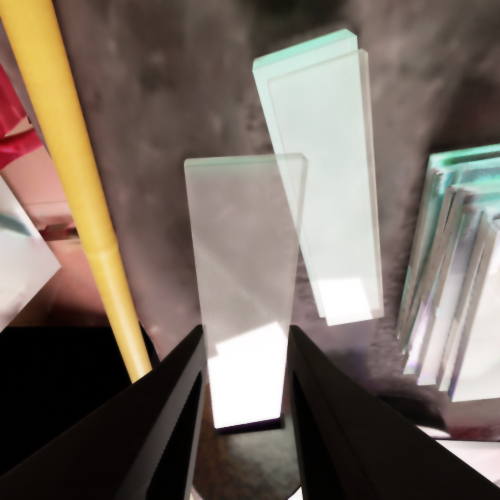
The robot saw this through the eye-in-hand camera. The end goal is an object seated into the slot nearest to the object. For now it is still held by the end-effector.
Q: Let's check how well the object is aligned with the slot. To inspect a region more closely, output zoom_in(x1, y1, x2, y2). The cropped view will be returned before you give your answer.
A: zoom_in(20, 150, 330, 460)
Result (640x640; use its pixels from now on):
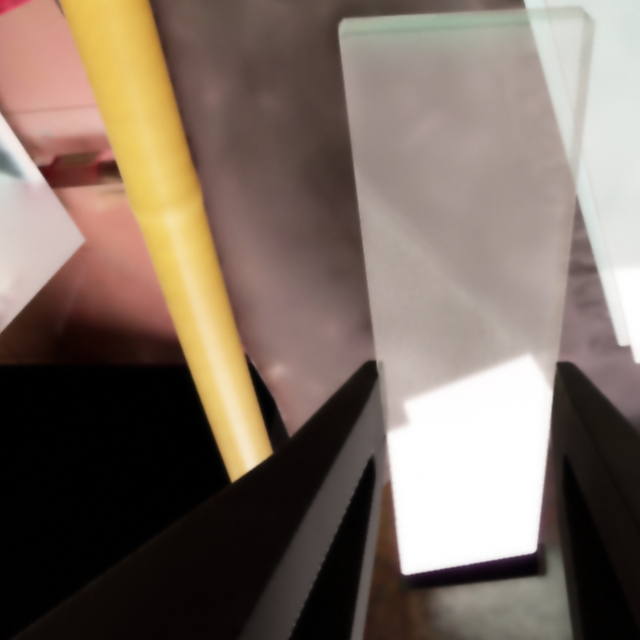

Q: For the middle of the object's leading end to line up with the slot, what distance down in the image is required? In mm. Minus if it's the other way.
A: 0.2

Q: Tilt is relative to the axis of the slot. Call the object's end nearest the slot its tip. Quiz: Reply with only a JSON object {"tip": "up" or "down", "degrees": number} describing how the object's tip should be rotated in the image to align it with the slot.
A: {"tip": "up", "degrees": 5}

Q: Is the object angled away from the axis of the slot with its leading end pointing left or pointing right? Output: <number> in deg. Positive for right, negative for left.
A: -17

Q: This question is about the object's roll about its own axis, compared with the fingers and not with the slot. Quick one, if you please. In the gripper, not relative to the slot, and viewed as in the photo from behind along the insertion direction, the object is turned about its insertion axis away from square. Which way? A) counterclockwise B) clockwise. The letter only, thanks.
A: A

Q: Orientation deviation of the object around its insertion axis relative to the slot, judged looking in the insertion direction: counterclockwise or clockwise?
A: counterclockwise

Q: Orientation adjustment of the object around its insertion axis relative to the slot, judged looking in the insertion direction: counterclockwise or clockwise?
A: clockwise

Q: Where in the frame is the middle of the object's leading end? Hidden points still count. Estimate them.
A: (468, 552)

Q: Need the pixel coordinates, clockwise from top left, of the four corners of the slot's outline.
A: (408, 561), (536, 545), (538, 574), (405, 590)

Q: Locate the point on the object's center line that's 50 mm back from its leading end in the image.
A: (468, 402)

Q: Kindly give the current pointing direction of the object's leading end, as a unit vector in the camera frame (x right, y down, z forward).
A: [-0.01, 0.82, 0.58]

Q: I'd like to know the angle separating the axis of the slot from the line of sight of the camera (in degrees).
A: 27°

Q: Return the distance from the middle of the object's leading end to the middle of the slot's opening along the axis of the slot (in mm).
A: 7.1 mm

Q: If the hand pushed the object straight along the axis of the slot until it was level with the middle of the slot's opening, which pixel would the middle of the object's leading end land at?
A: (478, 565)

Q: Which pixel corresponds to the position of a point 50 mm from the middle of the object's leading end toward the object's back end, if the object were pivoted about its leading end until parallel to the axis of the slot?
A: (379, 431)

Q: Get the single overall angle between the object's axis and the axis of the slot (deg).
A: 18°
